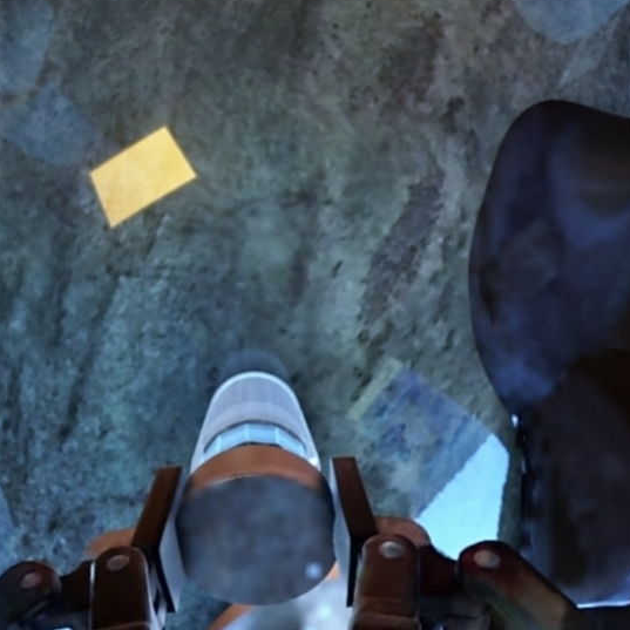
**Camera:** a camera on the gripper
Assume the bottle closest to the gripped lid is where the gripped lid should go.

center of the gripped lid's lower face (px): [257, 512]
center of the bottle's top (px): [255, 494]
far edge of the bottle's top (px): [256, 547]
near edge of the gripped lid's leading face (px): [255, 443]
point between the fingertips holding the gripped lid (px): [256, 491]
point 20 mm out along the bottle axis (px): [256, 526]
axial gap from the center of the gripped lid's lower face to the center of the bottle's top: 11.9 mm
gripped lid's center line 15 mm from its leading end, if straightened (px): [257, 539]
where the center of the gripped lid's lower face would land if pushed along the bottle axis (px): [256, 495]
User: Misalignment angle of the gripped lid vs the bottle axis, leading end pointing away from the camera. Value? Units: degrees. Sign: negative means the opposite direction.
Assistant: -8
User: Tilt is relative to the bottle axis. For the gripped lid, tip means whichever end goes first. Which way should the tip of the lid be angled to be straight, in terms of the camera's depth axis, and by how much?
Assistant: Away from the camera, 8°
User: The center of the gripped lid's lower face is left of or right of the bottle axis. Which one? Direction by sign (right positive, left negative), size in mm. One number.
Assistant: +0.2
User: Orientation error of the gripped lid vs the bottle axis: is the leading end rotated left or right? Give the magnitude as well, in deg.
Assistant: right, 1°
